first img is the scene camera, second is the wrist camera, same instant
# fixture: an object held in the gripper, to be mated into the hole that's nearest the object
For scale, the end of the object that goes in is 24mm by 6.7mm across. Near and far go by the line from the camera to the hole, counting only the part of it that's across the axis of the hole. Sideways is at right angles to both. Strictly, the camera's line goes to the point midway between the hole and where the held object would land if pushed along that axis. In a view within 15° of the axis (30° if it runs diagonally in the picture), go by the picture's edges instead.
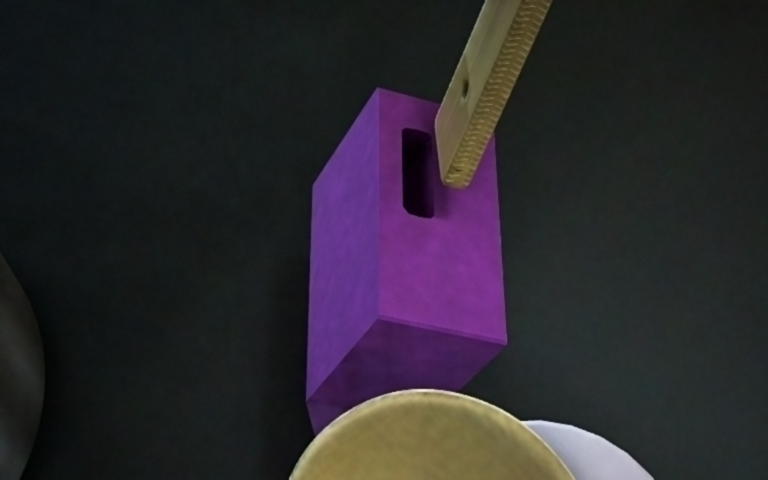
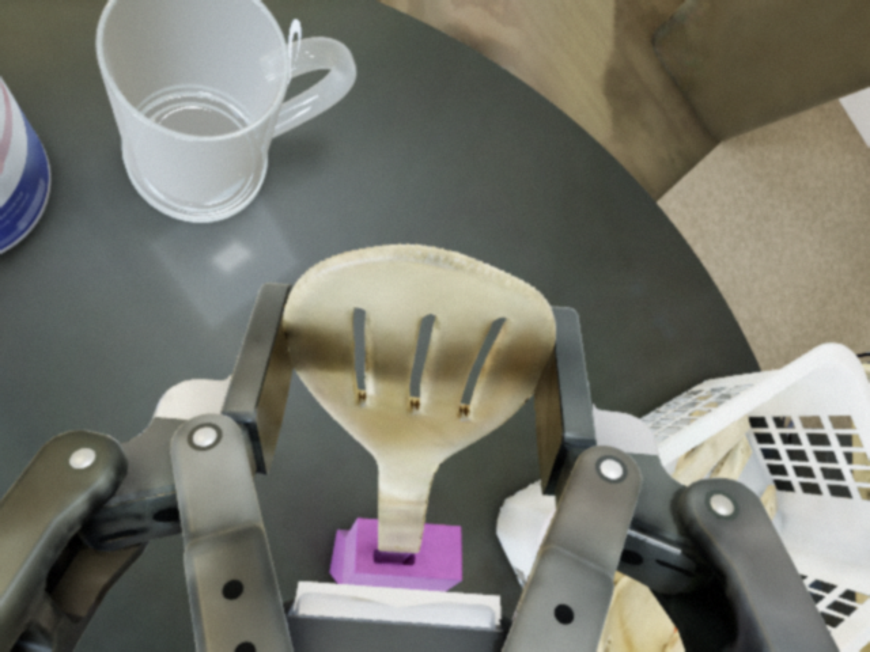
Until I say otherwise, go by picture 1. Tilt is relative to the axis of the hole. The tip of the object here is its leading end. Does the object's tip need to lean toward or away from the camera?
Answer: It needs to lean away from the camera.

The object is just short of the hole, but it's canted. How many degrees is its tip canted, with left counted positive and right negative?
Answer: -10°

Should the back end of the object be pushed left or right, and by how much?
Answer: Right, 10°

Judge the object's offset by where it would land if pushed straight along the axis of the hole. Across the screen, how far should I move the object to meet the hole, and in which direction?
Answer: 3.7 mm to the left

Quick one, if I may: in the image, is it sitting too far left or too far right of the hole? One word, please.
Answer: right

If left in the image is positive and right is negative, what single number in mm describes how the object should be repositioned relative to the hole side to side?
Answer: +3.7 mm
